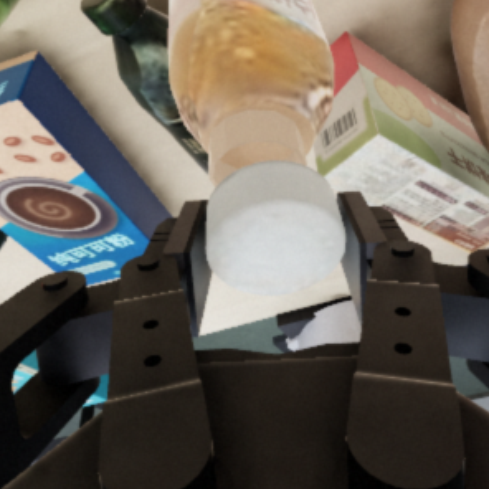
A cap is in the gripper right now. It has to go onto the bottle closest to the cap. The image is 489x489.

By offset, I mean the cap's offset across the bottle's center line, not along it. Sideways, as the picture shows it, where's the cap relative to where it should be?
Too far right

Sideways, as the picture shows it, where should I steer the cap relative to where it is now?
Further left

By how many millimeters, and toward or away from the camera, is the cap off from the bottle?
6.3 mm toward the camera.

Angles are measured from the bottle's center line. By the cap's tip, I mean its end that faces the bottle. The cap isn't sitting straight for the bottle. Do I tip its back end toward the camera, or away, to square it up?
Away

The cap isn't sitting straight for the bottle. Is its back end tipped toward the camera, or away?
Toward

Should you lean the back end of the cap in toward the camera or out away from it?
away
